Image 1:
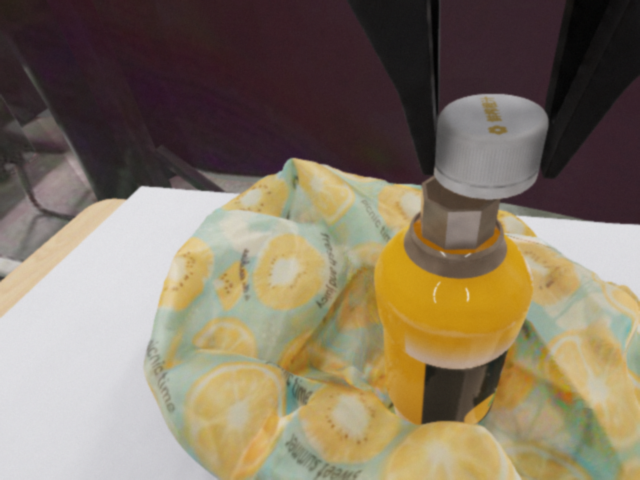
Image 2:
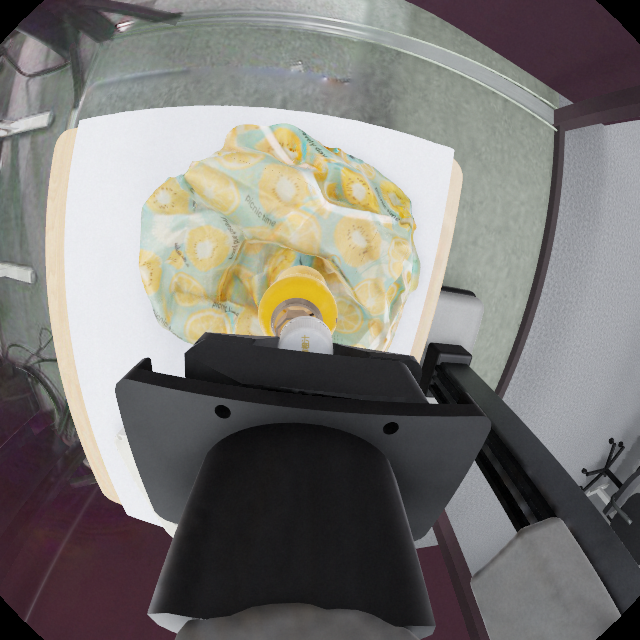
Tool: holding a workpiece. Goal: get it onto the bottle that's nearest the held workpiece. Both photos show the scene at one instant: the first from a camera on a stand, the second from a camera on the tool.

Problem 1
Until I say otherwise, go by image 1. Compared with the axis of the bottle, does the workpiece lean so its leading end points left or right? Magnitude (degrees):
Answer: 0°
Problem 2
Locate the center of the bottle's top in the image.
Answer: [459, 189]
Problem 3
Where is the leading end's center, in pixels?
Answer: [483, 170]
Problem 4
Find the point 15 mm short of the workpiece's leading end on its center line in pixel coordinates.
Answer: [490, 127]
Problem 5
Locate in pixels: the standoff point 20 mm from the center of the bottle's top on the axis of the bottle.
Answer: [465, 135]
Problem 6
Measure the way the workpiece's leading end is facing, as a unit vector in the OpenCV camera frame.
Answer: [0.13, 0.74, 0.66]
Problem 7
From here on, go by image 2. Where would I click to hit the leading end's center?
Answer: [305, 340]
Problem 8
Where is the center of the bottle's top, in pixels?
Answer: [295, 336]
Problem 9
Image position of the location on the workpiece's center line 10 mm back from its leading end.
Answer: [305, 347]
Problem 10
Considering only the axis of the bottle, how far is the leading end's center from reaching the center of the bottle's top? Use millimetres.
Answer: 7.3 mm
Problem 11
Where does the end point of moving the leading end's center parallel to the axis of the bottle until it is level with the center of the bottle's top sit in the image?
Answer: [305, 336]
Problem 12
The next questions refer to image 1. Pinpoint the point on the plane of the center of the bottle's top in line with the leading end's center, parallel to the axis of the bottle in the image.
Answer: [480, 189]
